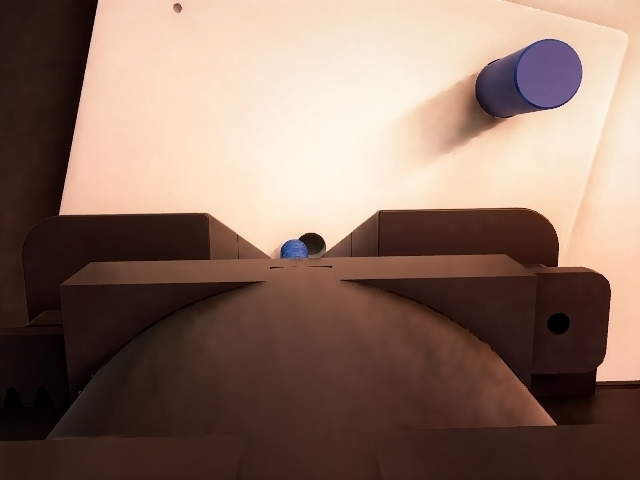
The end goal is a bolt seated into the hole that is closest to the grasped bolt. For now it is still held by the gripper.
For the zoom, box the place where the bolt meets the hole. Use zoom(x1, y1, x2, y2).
zoom(250, 220, 350, 320)
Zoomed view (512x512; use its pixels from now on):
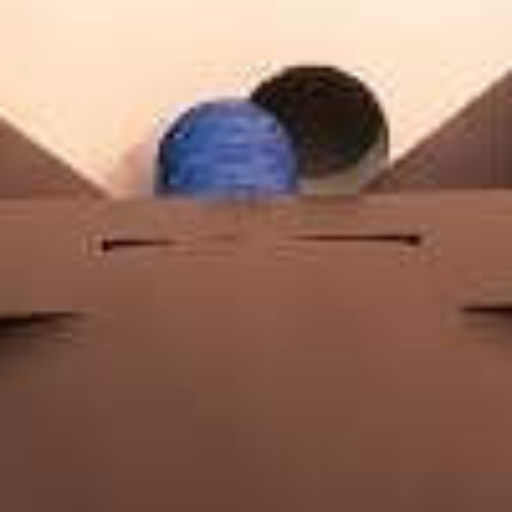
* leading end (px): [225, 164]
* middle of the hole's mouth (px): [311, 142]
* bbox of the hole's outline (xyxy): [236, 68, 387, 217]
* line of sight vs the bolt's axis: 20°
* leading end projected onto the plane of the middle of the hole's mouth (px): [226, 159]
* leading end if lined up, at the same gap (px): [310, 147]
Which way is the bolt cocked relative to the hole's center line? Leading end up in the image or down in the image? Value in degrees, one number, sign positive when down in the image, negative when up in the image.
-11
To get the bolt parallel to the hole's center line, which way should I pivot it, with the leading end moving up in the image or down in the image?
down
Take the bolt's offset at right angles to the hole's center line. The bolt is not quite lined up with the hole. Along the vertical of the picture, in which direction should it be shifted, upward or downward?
Upward
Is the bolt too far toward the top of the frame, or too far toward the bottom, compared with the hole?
Too far toward the bottom
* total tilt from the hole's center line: 11°
